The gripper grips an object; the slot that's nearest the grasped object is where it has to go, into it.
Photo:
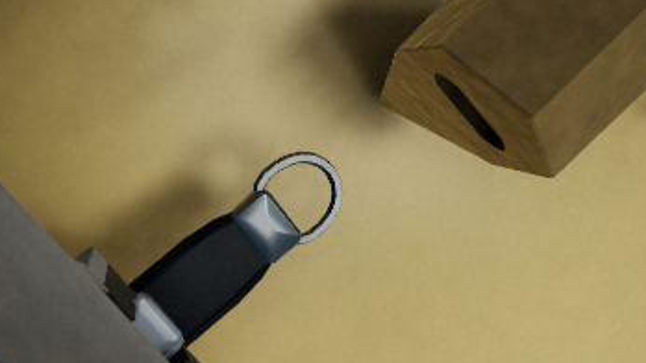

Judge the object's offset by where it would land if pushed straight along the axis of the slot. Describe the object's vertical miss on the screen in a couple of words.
Too far up

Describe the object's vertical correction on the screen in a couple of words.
Move it down

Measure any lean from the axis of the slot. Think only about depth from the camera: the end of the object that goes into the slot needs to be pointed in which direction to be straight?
Toward the camera

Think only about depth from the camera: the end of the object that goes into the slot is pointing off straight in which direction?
Away from the camera

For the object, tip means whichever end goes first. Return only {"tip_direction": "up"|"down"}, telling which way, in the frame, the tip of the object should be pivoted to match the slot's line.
{"tip_direction": "up"}

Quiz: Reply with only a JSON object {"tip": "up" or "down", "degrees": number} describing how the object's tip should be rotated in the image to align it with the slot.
{"tip": "up", "degrees": 4.1}

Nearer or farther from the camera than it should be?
farther

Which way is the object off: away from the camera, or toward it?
away
